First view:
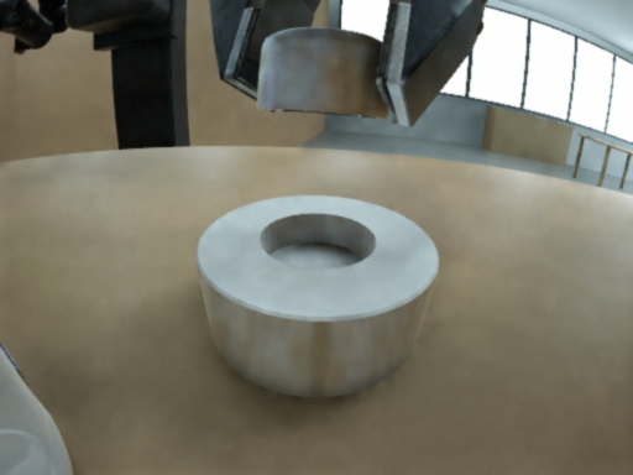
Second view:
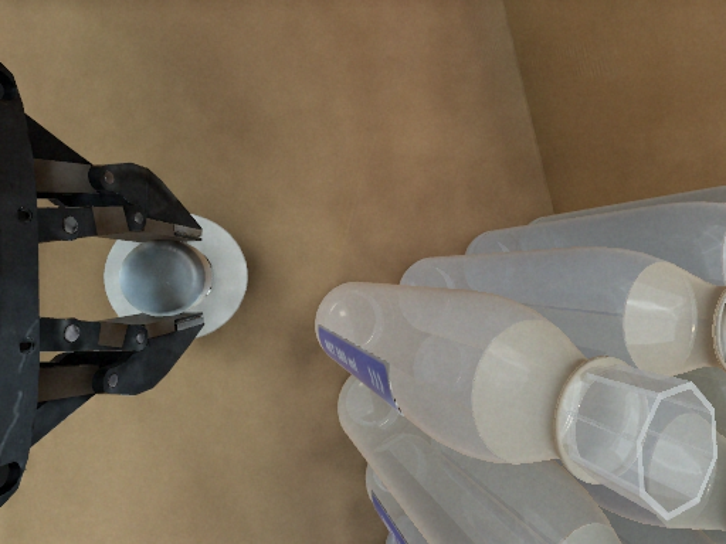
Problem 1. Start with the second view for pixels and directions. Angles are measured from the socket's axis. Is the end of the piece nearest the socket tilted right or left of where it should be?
right
